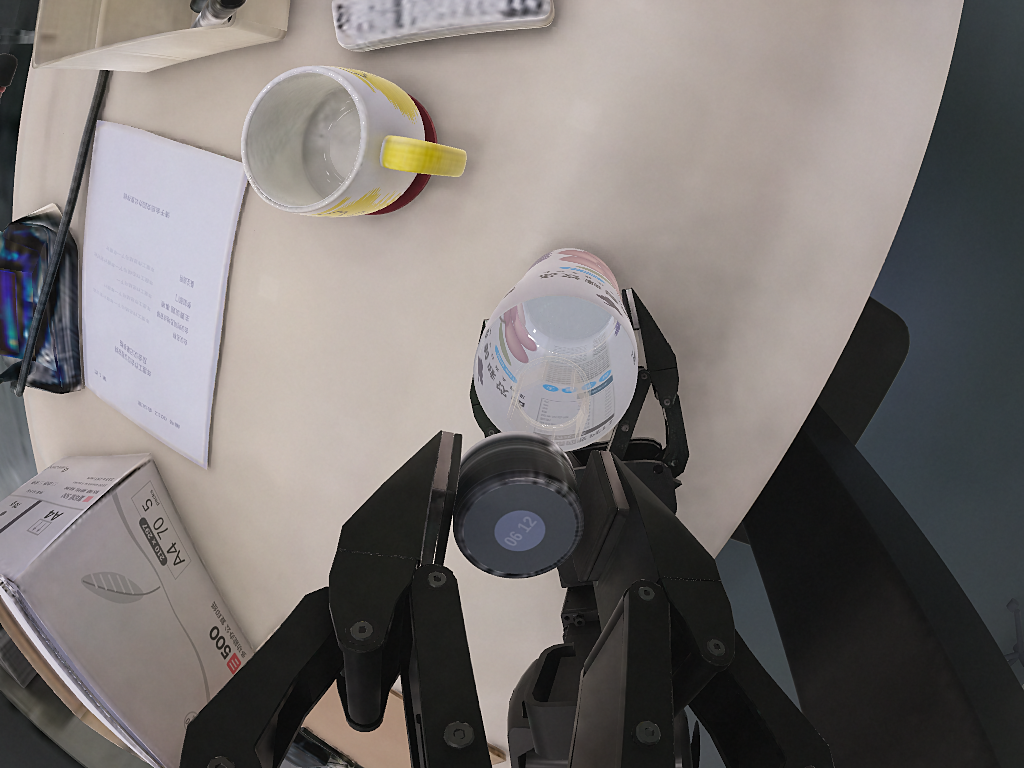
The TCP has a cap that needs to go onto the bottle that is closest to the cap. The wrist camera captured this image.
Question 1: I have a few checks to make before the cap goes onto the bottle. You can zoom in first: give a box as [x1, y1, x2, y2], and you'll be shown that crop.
[390, 300, 680, 590]
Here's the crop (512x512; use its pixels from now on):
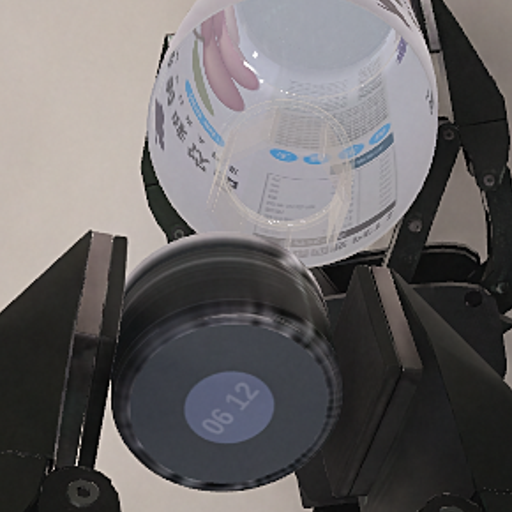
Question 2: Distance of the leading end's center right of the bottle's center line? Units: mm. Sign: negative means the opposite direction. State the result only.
-4.6
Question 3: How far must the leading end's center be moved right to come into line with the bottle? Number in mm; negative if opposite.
4.6
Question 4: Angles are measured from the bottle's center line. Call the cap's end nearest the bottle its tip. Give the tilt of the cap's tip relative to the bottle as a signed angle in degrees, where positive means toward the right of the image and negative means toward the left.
-12°
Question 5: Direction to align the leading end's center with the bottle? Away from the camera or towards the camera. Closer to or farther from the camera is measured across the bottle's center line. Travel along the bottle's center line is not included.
towards
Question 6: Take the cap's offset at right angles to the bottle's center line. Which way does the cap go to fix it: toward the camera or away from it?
Toward the camera, 3.8 mm.
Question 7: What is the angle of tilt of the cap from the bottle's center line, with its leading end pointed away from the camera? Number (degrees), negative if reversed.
5
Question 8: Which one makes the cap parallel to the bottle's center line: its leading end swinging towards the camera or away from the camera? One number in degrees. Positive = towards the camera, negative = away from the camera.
5
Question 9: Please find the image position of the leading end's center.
[218, 328]
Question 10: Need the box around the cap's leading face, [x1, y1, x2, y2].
[110, 230, 325, 415]
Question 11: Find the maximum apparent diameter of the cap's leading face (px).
216
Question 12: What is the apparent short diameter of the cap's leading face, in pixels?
184
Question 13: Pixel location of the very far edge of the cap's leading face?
[200, 415]
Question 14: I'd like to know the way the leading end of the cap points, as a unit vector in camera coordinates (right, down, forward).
[-0.07, -0.33, 0.94]
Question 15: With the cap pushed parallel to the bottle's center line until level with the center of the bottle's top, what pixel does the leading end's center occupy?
[248, 218]
